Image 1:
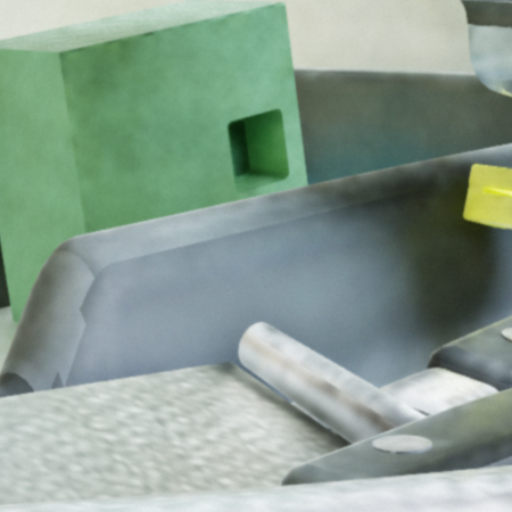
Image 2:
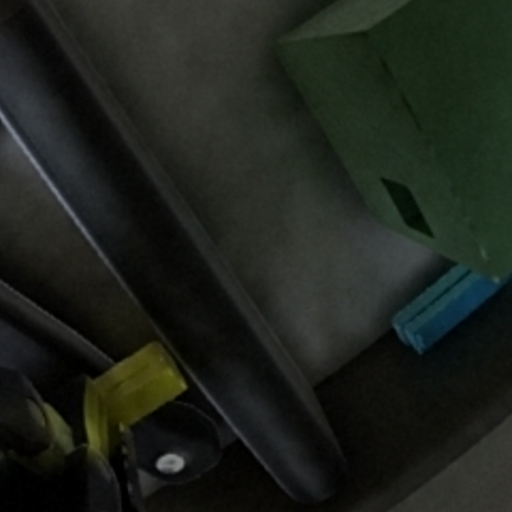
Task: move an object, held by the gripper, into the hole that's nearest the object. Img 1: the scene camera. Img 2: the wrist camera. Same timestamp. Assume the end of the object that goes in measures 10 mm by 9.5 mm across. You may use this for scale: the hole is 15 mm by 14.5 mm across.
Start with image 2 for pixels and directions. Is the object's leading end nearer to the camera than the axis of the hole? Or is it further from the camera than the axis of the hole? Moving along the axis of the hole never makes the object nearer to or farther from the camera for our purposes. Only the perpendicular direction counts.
Further
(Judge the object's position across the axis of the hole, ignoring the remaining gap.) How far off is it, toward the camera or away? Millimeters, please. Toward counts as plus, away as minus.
-2.6 mm
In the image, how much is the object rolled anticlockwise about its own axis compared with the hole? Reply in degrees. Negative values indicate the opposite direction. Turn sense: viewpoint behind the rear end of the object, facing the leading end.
-24
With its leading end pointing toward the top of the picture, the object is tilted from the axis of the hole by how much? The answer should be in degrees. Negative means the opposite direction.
-1
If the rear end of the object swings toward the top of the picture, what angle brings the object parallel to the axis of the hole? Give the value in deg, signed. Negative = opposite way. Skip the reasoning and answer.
-1
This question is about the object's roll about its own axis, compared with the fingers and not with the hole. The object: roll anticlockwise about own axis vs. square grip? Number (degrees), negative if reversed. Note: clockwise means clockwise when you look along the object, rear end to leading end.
-23
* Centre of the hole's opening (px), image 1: x=259, y=150
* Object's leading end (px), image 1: x=482, y=195
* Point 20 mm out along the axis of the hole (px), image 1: x=323, y=158
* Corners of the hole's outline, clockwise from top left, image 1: x=227, y=122, x=281, y=107, x=290, y=177, x=236, y=194
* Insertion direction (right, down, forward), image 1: [-0.68, -0.06, 0.73]
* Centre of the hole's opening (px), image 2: x=407, y=207
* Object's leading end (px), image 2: x=172, y=363
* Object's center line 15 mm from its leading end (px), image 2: x=116, y=398
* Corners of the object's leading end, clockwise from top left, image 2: x=155, y=337, x=174, y=359, x=189, y=388, x=170, y=367
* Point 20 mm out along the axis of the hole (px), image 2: x=336, y=259
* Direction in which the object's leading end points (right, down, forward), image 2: [0.83, -0.56, -0.03]
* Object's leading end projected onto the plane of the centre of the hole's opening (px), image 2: x=399, y=202
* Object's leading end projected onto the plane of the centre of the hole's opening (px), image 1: x=258, y=166
